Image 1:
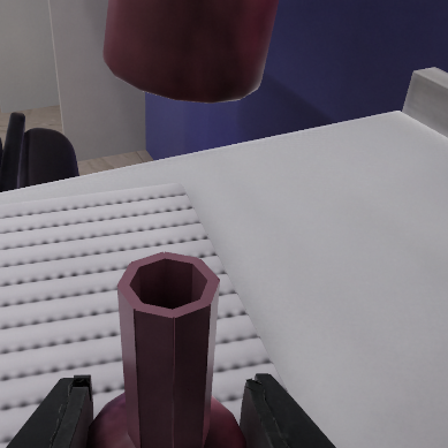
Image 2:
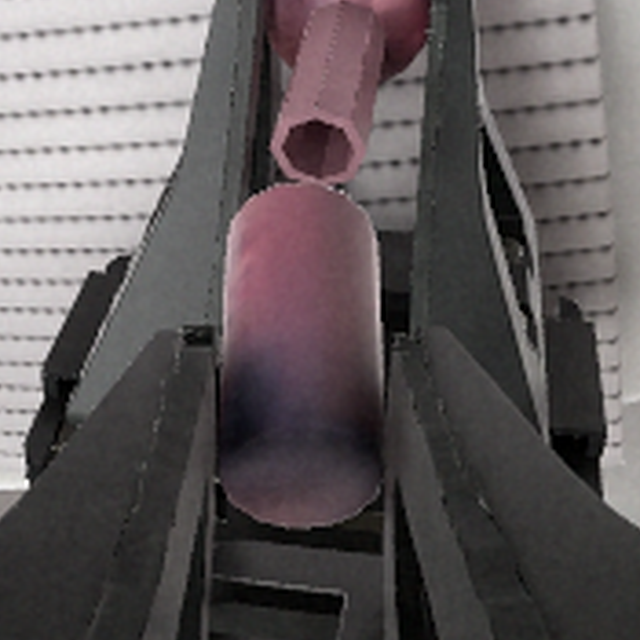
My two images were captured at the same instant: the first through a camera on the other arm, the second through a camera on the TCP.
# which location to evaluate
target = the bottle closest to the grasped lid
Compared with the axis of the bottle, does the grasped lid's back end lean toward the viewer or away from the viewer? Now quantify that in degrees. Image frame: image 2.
toward, 3 degrees

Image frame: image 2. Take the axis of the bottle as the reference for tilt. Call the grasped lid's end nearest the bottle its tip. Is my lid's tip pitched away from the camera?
Yes.

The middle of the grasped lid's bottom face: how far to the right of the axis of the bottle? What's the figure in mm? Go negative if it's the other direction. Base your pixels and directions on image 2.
0.4

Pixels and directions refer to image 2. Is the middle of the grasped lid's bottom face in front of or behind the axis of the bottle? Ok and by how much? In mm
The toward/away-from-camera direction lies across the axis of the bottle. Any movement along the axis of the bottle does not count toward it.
in front, 4.9 mm

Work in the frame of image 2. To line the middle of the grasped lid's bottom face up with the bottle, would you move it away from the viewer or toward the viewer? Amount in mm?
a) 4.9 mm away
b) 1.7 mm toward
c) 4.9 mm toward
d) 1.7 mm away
a
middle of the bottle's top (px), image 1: [168, 282]
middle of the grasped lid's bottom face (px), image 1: [181, 74]
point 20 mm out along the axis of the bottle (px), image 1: [170, 127]
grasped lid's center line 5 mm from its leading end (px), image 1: [189, 23]
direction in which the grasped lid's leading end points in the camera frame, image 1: [-0.14, 0.78, 0.60]
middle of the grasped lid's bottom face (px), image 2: [301, 239]
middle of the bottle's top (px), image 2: [318, 150]
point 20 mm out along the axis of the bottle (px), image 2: [295, 251]
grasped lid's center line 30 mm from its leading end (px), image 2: [301, 451]
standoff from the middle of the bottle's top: 23.5 mm
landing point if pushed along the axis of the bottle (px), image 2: [328, 119]
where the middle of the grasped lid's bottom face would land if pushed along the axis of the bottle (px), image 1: [177, 258]

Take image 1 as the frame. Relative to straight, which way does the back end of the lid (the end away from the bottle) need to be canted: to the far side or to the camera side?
Camera side

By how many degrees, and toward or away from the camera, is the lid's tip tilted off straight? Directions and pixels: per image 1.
2 degrees, toward the camera.
